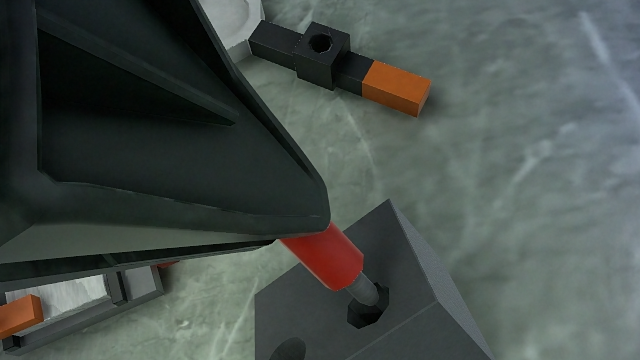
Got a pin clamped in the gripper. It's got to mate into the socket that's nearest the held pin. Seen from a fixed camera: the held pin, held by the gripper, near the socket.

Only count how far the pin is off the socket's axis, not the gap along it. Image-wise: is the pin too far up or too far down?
Too far up
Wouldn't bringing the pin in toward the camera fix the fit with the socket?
No
